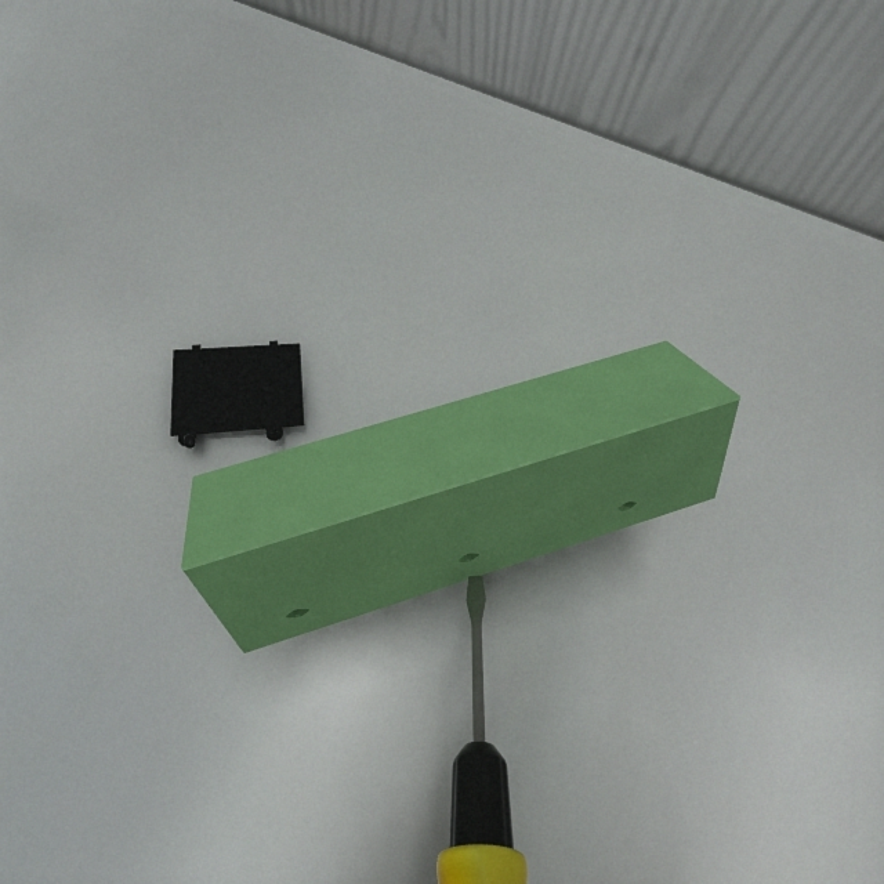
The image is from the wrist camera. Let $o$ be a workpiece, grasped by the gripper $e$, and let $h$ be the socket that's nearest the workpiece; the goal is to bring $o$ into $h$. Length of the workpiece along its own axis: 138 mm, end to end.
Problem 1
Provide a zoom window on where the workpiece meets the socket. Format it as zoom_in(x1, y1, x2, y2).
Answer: zoom_in(420, 530, 580, 690)
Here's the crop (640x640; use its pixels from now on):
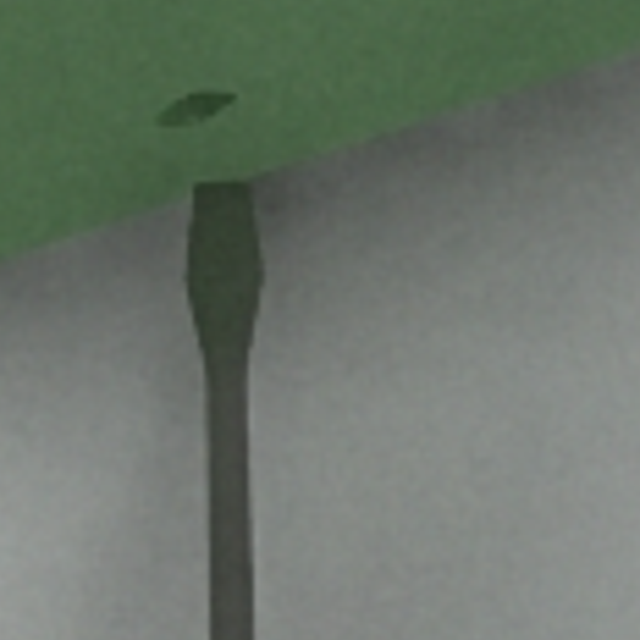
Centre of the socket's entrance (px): (194, 109)
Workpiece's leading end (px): (221, 182)
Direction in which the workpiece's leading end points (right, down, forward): [0.03, -0.64, 0.77]
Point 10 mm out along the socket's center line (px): (238, 215)
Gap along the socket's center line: 6.6 mm
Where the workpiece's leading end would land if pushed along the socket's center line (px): (193, 113)
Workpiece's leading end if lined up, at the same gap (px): (222, 178)
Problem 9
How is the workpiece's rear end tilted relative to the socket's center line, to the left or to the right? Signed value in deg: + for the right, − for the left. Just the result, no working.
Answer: -17.3
